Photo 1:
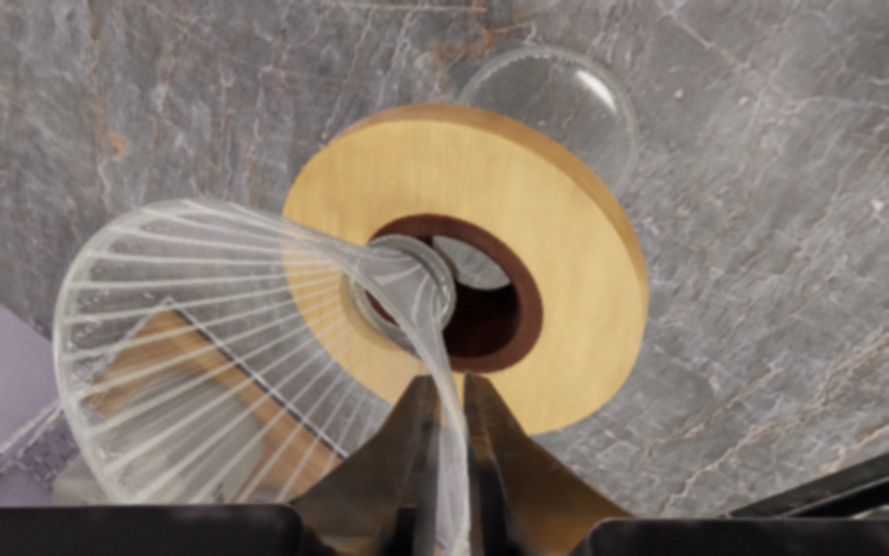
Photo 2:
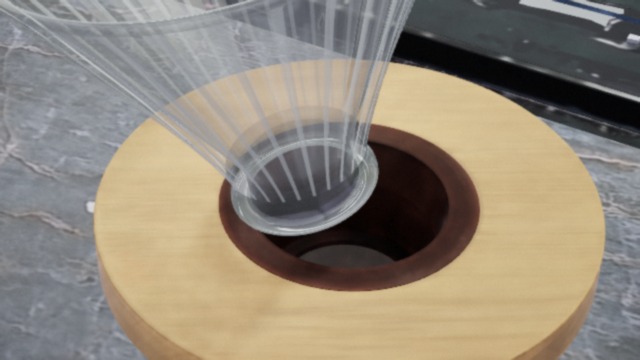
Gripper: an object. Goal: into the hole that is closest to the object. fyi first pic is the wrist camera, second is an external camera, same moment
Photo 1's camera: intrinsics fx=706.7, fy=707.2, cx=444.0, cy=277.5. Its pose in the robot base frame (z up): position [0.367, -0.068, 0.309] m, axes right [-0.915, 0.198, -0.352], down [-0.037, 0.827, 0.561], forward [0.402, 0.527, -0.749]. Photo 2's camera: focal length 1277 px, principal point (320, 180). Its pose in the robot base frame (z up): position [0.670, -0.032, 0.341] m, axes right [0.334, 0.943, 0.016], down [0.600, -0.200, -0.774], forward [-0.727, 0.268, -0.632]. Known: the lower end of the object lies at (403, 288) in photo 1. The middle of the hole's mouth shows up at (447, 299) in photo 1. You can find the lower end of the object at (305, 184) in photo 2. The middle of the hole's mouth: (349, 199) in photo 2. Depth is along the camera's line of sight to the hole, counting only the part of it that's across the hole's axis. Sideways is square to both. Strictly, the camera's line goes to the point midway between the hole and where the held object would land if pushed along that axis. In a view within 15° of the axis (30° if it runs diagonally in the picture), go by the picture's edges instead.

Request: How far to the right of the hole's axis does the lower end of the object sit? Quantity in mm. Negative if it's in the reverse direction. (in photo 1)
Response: -13.2
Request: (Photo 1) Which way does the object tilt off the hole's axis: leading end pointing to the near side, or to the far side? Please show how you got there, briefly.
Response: If it were straight, the object would be seen about 44° from end-on
It's seen about 33° from end-on
Its rear end leans 44 - 33 = 11° to the near side, so its leading end points to the far side
=> far side
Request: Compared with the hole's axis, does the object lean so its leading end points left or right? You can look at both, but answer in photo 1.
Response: right
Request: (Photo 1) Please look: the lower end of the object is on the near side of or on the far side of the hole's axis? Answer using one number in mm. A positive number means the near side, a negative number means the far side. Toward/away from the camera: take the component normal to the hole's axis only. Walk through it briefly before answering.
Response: Photo 1: leading end at (403, 288), hole at (447, 299)
Photo 2: leading end at (305, 184), hole at (349, 199)
Let g be the gap along the axis, d the offset away from photo 1's camera, and s the offset to the right in photo 1
s ≈ -13.2 mm
In photo 1 it looks 3.6 mm out along the axis: 0.68 g + 0.73 d + 0.03 s = 3.6
In photo 2 it looks 2.9 mm out along the axis: 0.77 g - 0.18 d + 0.62 s = 2.9
Solving: g = 12.9 mm, d = -6.5 mm
=> 6.5
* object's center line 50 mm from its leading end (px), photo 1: (316, 367)
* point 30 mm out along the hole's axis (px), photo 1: (410, 361)
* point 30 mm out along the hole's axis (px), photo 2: (353, 96)
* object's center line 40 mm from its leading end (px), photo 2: (262, 41)
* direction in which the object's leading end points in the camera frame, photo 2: [0.21, 0.73, 0.65]
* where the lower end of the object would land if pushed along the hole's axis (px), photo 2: (304, 228)
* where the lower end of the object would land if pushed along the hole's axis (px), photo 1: (419, 264)
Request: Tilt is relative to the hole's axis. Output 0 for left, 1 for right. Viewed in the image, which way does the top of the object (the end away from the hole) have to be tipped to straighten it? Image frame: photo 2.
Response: 1
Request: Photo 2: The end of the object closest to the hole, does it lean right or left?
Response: It leans right.
